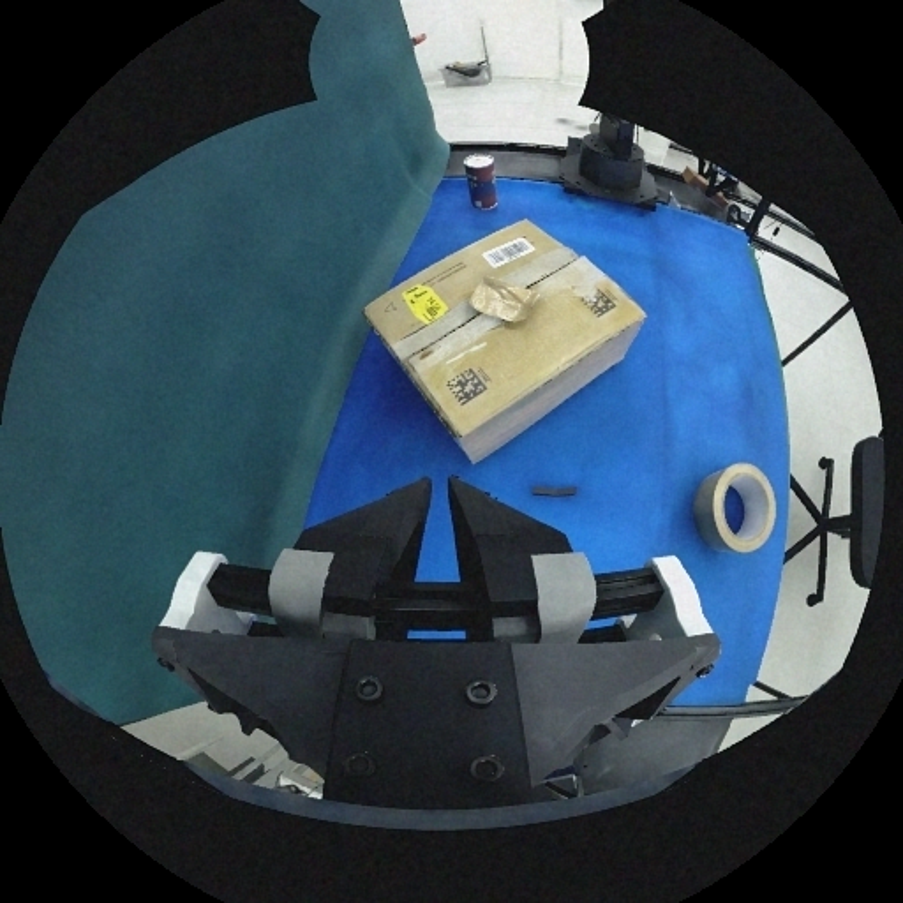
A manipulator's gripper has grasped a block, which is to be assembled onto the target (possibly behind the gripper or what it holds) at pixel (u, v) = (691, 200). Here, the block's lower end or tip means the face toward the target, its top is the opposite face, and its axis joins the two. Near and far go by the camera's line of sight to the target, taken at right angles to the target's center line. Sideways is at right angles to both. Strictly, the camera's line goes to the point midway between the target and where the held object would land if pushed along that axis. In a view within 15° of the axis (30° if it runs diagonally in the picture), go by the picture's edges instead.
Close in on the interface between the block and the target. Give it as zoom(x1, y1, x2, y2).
zoom(610, 100, 790, 280)
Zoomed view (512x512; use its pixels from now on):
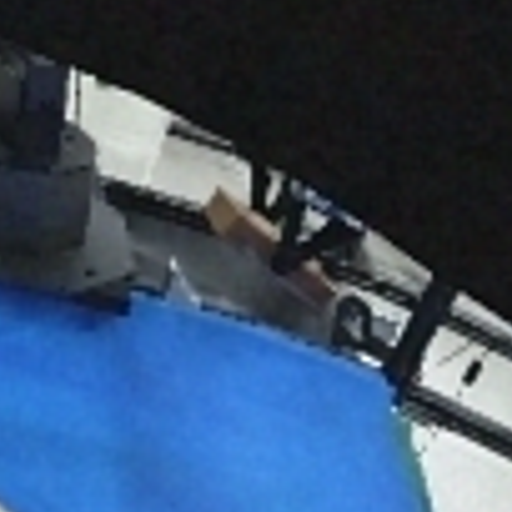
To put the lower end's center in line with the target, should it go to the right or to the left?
Left
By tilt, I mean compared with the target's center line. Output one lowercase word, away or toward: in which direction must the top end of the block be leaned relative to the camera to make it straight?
toward
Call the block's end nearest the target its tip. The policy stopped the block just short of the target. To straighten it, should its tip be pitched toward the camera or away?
Its tip should be pitched away from the camera.
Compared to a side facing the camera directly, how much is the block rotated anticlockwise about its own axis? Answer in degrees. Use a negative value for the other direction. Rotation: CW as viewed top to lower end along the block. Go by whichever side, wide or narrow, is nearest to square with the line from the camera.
26.9
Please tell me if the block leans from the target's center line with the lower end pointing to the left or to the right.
Left
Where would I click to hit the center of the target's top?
[230, 283]
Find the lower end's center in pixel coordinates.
[261, 262]
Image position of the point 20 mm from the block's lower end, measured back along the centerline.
[275, 246]
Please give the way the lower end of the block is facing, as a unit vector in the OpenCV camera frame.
[-0.22, 0.29, 0.93]
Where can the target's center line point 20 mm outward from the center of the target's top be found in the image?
[238, 265]
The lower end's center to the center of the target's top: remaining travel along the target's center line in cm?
Can't tell exactly at this size: roughly 0.00 to 5.30 cm. A closer look would help.
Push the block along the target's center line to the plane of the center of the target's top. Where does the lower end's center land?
[248, 293]
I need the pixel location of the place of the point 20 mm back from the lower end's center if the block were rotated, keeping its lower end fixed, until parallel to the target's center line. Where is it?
[269, 243]
